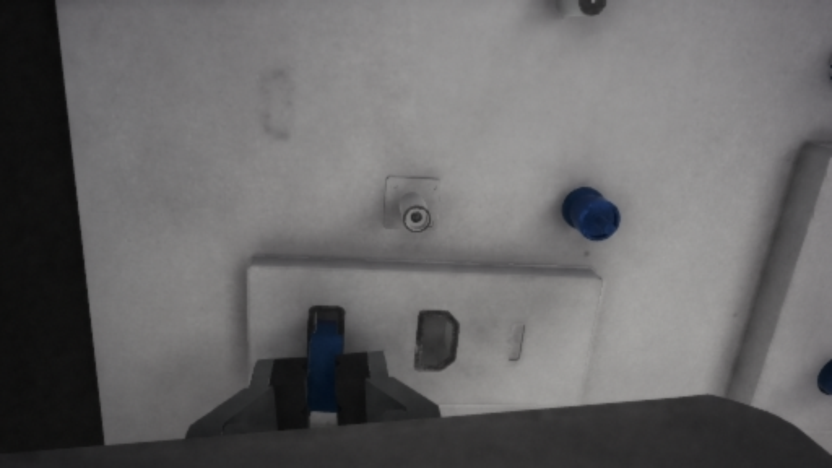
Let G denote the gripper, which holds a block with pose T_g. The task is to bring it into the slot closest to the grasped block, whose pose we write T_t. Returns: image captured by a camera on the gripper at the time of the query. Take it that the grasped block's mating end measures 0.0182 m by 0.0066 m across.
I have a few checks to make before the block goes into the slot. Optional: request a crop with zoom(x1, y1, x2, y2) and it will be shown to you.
zoom(220, 270, 390, 440)
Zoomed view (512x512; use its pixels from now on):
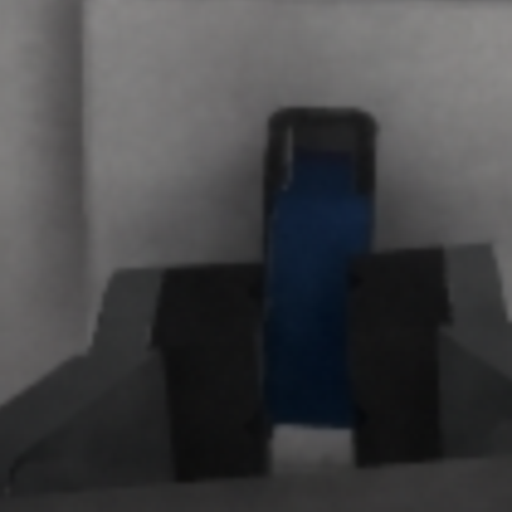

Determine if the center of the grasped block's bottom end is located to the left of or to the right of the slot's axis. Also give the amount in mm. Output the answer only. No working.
left, 0.5 mm

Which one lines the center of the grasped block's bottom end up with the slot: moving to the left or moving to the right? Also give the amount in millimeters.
right, 0.5 mm

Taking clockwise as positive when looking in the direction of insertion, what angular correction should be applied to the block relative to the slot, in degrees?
-5°

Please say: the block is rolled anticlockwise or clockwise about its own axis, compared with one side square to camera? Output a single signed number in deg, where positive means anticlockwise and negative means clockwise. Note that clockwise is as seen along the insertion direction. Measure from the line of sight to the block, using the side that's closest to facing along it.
-5

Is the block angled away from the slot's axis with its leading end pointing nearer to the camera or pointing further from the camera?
nearer

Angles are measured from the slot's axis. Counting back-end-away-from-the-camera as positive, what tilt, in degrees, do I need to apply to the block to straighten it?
-5 degrees

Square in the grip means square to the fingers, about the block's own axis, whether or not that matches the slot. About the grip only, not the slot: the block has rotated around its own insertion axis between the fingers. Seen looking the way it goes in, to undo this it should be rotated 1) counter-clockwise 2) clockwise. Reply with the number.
1

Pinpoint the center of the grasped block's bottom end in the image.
(313, 219)

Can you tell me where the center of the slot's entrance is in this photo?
(318, 207)

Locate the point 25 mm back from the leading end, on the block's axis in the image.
(309, 373)

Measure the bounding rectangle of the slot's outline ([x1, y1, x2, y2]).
[282, 126, 356, 284]

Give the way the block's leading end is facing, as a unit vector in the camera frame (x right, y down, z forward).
[-0.13, -0.42, 0.90]

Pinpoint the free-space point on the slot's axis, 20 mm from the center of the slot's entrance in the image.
(311, 308)

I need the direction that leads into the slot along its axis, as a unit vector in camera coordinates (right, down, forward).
[-0.11, -0.33, 0.94]

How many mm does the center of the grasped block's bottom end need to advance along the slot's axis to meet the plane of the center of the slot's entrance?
2.4 mm

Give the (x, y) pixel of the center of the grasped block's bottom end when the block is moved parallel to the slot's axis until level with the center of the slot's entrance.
(314, 208)

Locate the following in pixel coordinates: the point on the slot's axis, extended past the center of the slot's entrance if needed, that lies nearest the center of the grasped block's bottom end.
(318, 217)
